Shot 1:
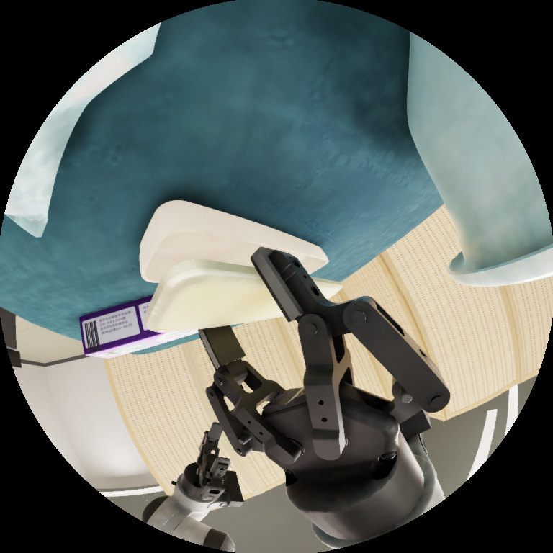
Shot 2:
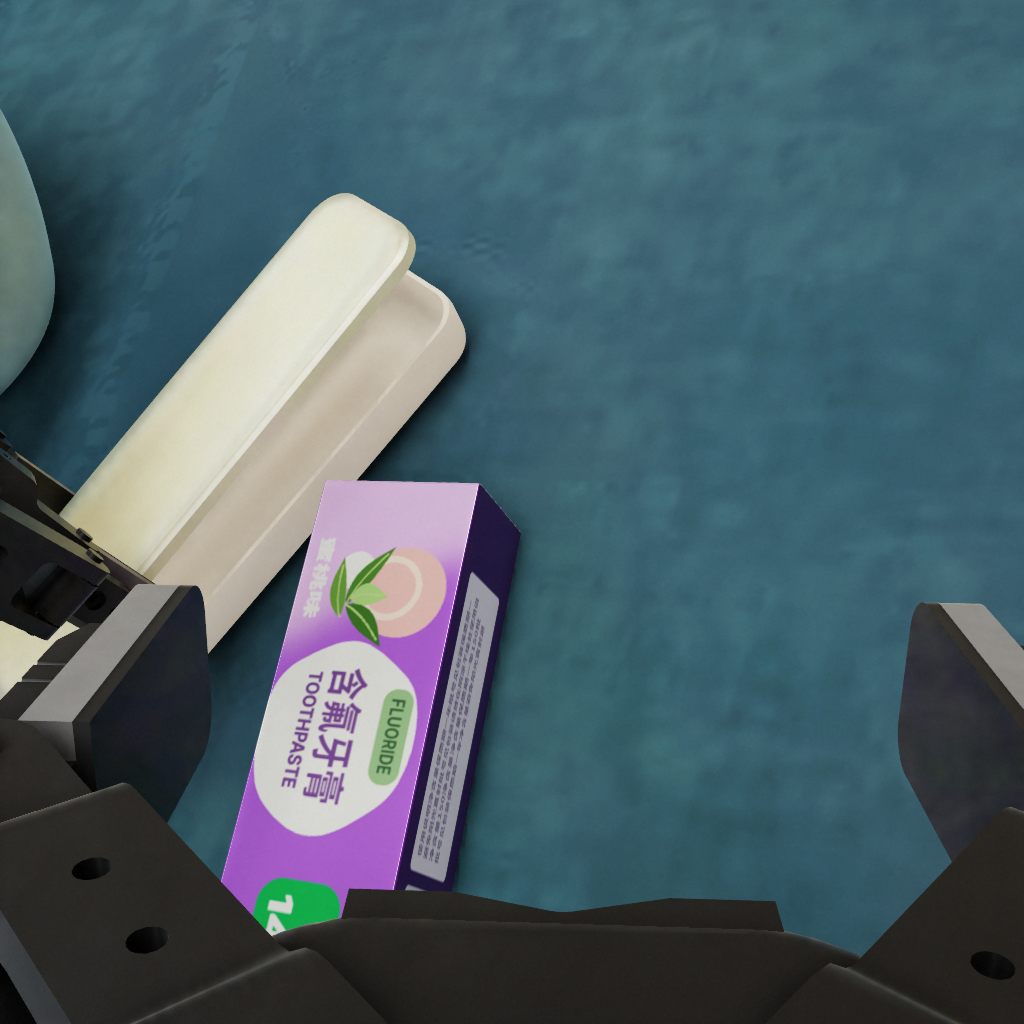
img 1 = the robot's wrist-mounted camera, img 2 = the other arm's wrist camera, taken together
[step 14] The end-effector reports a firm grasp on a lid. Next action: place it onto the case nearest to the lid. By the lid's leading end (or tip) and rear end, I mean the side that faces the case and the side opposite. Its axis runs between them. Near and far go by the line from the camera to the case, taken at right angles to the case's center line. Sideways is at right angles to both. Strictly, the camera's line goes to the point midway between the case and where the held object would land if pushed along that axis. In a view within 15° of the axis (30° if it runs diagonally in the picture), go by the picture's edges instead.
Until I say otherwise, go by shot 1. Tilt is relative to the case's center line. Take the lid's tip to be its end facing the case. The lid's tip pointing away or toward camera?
away

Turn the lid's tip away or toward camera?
toward

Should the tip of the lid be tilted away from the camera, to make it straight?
No

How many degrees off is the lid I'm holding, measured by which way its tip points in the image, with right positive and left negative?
-5°

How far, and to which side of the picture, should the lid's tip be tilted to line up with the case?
5° to the right
